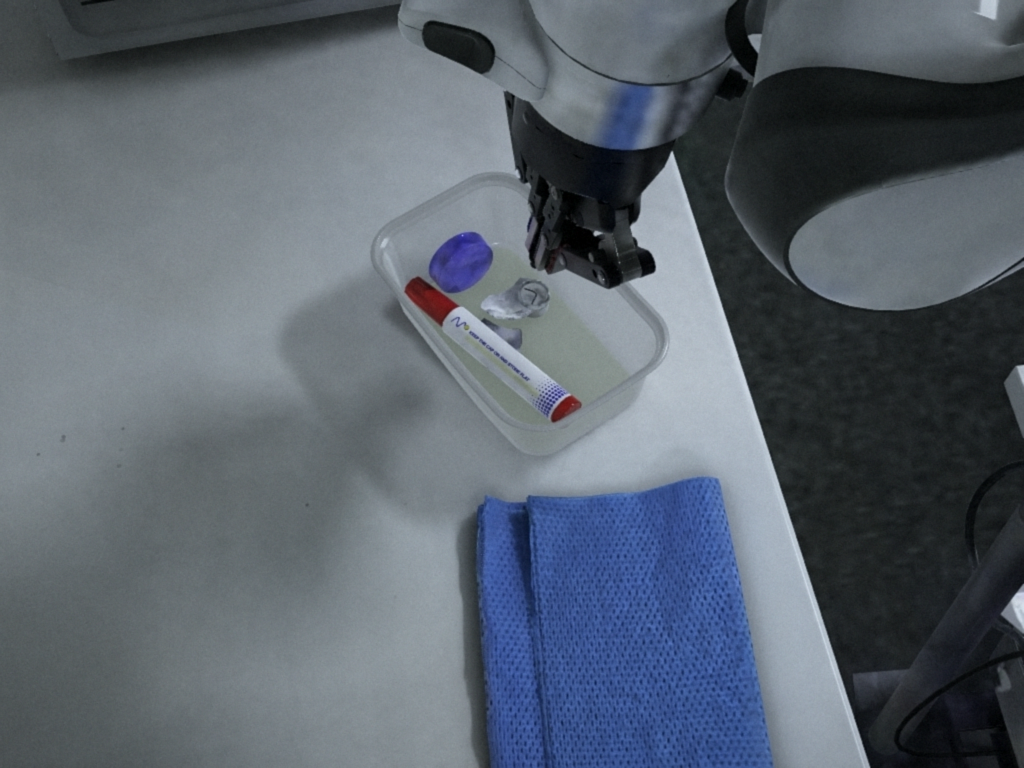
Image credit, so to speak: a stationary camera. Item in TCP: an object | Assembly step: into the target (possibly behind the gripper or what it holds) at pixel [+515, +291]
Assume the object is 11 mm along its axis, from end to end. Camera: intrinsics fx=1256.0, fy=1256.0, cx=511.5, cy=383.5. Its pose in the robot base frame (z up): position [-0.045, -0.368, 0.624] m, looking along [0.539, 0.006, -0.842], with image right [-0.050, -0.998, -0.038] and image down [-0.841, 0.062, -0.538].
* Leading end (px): (535,264)
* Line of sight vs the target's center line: 37°
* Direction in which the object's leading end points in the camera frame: [-0.18, 0.42, 0.89]
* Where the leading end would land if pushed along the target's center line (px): (536,290)
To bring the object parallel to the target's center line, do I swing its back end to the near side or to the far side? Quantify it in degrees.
Hard to tell from this view: probably between 10° to the near side and 24° to the far side. A closer look or another angle would help.
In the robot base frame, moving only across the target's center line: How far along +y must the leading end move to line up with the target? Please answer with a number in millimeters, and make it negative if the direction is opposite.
11.5
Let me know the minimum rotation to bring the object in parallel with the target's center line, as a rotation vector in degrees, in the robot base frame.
[-12, 8, 0]
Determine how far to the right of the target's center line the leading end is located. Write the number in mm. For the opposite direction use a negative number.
11.5
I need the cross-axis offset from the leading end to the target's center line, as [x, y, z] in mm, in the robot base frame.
[-0.1, 11.5, 0.0]
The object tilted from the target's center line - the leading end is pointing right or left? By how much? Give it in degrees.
Can't tell exactly from this view: somewhere between 40° left and 5° left. A closer look or another angle would help.
